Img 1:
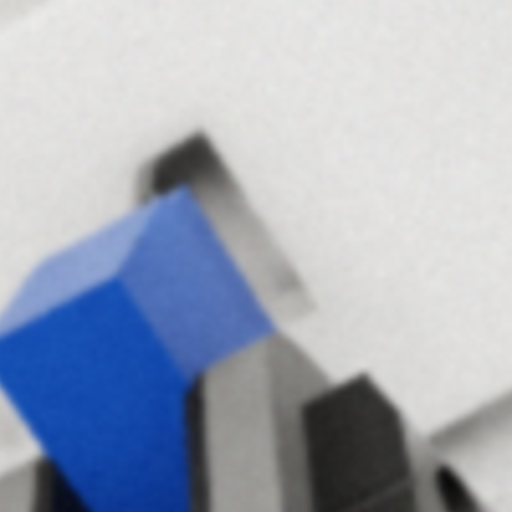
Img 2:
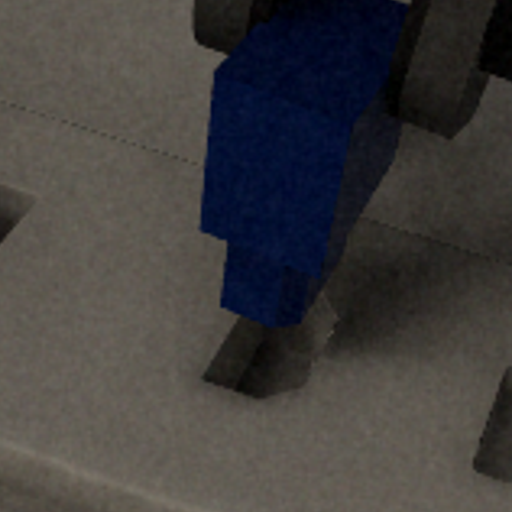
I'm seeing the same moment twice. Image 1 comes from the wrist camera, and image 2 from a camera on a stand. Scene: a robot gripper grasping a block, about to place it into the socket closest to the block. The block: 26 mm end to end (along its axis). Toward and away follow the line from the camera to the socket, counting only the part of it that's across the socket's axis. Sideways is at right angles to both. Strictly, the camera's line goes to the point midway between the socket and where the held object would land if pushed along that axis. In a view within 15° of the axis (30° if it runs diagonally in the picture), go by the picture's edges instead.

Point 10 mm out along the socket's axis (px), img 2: (283, 266)
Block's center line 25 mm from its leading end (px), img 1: (131, 430)
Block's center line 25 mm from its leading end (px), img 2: (327, 53)
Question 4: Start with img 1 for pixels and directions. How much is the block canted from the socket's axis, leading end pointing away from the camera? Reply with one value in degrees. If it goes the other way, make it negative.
-4
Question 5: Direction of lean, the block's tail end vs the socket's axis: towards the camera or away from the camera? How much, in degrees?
Away, 4°
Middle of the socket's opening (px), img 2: (277, 336)
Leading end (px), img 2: (287, 273)
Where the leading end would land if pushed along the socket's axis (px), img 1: (213, 257)
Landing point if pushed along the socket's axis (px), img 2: (282, 333)
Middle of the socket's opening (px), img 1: (213, 249)
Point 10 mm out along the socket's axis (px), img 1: (195, 288)
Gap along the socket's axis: 8.7 mm
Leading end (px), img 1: (198, 291)
